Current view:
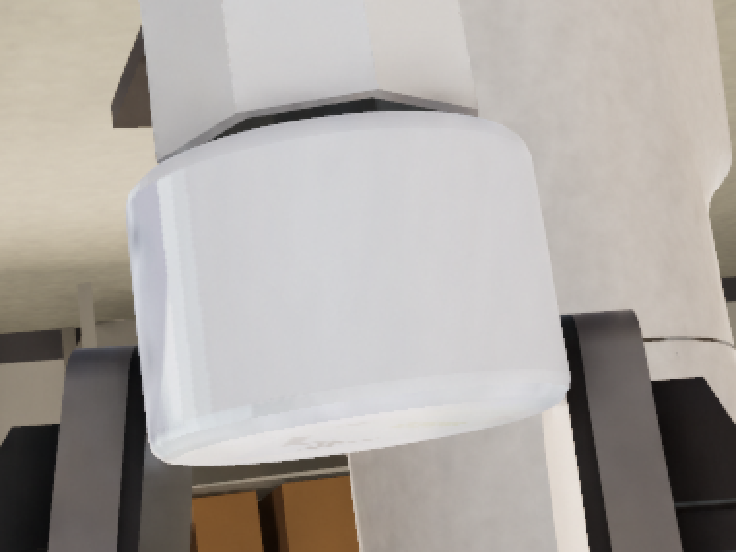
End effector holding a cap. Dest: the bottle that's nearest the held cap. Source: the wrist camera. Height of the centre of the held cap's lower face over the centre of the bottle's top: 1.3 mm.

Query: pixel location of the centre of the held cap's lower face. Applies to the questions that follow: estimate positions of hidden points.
(328, 171)

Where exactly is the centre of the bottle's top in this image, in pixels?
(327, 158)

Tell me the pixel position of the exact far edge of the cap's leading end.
(335, 218)

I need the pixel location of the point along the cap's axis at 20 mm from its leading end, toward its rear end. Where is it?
(362, 415)

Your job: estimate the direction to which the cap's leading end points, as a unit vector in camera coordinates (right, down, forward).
[-0.15, -0.95, 0.26]

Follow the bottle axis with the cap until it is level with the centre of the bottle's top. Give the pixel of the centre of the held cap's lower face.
(326, 157)

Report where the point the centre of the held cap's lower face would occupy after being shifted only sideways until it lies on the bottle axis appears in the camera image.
(329, 172)

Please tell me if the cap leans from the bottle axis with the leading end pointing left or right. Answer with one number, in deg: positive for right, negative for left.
0

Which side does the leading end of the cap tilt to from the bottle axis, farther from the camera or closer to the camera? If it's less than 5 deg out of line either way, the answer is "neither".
neither
